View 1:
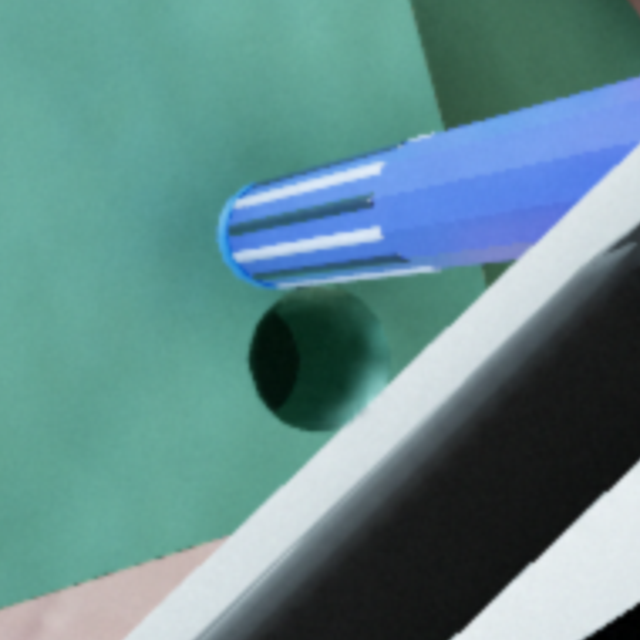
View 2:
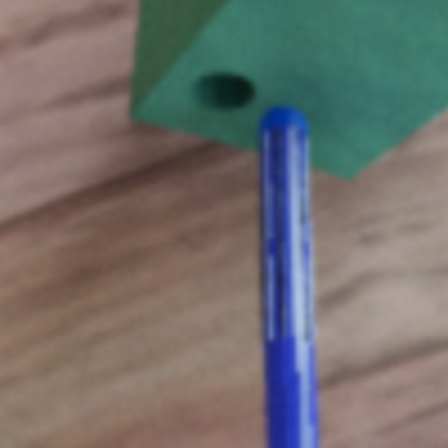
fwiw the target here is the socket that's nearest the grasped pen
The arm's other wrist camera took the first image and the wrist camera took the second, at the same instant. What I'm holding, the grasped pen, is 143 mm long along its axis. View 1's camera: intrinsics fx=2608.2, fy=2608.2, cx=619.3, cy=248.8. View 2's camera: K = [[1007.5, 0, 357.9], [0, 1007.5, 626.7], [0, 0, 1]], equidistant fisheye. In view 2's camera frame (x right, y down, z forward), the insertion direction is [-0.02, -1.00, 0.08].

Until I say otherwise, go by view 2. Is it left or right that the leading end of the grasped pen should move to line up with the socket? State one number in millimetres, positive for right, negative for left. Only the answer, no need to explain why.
-9
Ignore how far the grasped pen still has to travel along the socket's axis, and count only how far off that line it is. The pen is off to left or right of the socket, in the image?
Right
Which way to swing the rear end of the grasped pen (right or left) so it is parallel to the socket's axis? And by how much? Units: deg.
Left, 1°
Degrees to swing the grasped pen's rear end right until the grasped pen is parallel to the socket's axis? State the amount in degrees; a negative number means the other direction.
-1
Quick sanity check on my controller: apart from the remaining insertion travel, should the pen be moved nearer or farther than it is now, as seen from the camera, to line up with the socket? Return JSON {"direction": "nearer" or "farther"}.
{"direction": "nearer"}
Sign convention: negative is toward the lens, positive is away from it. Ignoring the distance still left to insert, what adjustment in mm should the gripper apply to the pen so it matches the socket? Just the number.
-2
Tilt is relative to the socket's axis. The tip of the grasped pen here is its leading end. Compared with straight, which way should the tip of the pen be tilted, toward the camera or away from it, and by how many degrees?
Toward the camera, 2°
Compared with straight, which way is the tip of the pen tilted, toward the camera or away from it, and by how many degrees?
Away from the camera, 2°
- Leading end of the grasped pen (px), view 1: (265, 235)
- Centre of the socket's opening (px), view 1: (320, 359)
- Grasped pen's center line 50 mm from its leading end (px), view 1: (521, 185)
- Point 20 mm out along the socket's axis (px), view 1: (422, 355)
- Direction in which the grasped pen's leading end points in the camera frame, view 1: [-0.36, 0.04, 0.93]
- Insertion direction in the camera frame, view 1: [-0.40, 0.05, 0.92]
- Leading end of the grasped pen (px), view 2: (282, 115)
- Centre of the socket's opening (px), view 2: (222, 92)
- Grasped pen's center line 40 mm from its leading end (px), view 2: (289, 369)
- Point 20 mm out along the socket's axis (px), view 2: (218, 211)
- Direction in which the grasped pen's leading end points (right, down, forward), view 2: [-0.05, -0.99, 0.12]
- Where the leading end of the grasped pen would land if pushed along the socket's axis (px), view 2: (282, 101)
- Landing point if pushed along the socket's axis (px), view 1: (254, 237)
